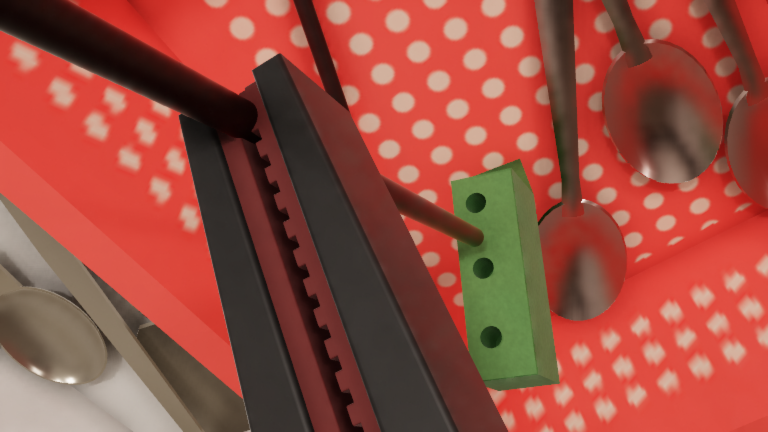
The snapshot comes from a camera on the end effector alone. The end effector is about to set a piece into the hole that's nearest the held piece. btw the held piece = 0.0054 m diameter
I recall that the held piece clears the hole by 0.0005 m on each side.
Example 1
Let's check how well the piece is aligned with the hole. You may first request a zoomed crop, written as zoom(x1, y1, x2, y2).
zoom(420, 190, 540, 310)
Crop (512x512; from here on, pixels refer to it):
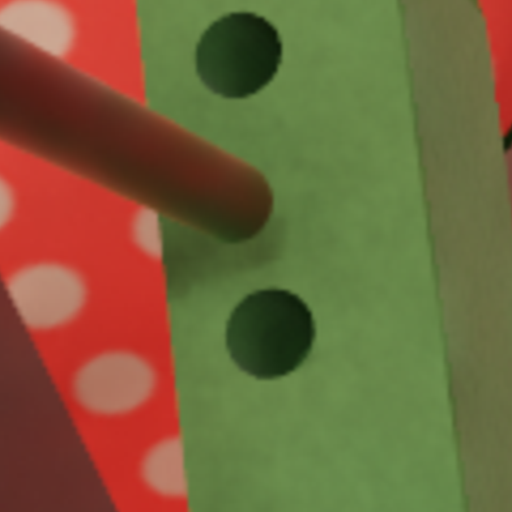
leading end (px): (233, 202)
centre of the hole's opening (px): (269, 333)
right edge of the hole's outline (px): (314, 329)
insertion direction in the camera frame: [0.41, 0.27, 0.87]
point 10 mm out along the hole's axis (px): (223, 300)
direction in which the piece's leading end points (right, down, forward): [0.35, 0.15, 0.93]
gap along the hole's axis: 13.7 mm
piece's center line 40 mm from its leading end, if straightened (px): (8, 22)
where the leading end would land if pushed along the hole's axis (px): (295, 252)

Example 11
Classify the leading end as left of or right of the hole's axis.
right

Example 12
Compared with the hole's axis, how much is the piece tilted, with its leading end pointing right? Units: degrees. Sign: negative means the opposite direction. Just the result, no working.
-3

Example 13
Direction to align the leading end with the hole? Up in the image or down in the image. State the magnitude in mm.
down, 5.5 mm

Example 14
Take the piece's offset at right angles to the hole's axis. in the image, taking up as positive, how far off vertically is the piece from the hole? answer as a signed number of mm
+5.5 mm

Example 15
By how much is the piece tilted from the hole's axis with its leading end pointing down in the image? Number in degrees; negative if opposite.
-8

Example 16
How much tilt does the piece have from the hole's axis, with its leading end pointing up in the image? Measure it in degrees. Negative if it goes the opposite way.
8
